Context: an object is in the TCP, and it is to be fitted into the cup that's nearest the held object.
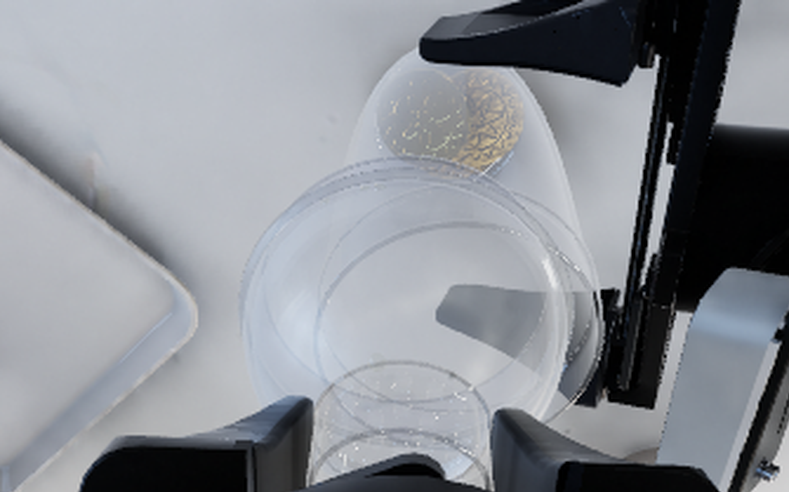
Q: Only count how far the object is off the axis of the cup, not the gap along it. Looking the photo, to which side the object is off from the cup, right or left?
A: Left

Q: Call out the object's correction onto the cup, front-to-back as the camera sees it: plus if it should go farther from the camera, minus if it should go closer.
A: +22 mm

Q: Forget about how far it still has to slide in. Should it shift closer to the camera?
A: No
